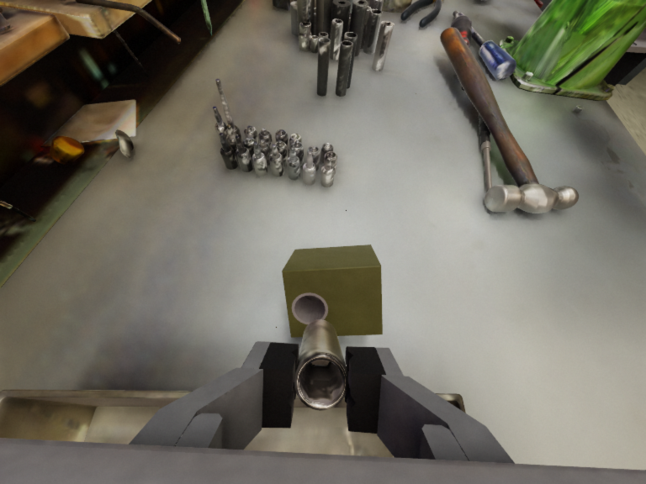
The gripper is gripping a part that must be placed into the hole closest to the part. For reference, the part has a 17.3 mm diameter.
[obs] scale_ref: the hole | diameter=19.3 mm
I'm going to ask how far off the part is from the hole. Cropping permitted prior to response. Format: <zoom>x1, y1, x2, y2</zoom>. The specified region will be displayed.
<zoom>160, 200, 430, 470</zoom>
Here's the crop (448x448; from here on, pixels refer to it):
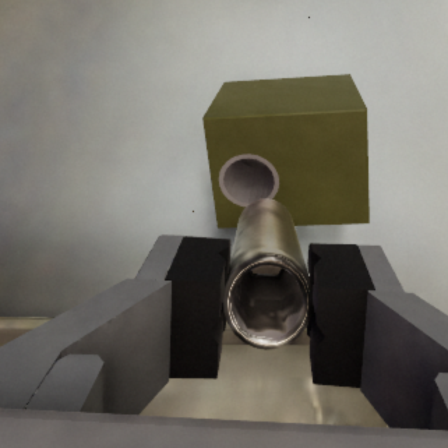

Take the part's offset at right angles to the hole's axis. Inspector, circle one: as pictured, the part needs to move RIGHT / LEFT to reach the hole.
Left

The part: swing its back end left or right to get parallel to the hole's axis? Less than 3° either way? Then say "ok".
ok

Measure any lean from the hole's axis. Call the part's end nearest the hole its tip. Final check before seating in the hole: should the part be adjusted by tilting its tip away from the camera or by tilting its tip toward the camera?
It should be adjusted by tilting its tip 21.9° toward the camera.

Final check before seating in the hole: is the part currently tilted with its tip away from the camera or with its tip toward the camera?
It is tilted with its tip 21.9° away from the camera.

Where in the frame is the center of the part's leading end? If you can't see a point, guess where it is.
(265, 225)

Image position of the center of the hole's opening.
(248, 181)

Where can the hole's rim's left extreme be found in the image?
(223, 177)

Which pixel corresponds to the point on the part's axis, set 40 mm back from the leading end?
(267, 280)

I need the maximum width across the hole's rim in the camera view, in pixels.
51 px

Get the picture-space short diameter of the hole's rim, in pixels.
45 px

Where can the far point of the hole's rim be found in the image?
(245, 203)

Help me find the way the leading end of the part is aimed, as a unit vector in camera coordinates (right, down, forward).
[-0.02, 0.11, 0.99]

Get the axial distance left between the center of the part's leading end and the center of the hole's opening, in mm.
26 mm

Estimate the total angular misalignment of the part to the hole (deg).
22.0°
